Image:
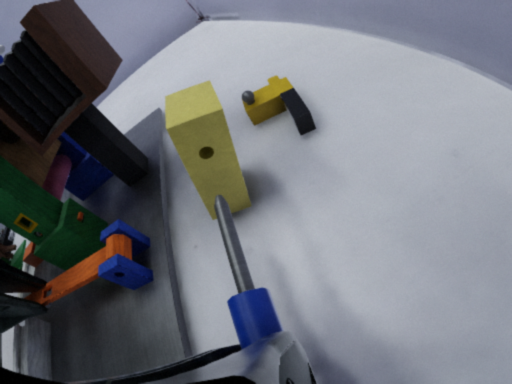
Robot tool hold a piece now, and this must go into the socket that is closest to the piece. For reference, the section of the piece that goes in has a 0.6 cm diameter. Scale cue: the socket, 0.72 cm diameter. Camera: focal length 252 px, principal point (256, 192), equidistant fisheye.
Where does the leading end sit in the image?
(218, 196)
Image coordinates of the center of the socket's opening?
(206, 152)
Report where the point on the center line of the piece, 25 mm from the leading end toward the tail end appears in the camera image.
(233, 249)
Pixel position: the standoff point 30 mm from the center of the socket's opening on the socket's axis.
(219, 198)
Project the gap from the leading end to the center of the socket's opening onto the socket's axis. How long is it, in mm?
23 mm
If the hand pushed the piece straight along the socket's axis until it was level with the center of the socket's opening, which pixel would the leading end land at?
(209, 162)
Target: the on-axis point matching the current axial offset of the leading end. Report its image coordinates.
(215, 186)
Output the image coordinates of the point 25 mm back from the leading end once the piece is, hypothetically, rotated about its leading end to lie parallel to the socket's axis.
(233, 245)
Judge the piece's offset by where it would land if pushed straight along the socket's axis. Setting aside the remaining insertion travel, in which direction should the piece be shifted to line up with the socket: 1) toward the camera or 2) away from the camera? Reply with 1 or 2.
1
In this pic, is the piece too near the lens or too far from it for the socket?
Too far
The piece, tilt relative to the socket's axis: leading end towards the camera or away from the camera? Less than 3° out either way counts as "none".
towards
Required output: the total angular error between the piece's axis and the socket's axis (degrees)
7
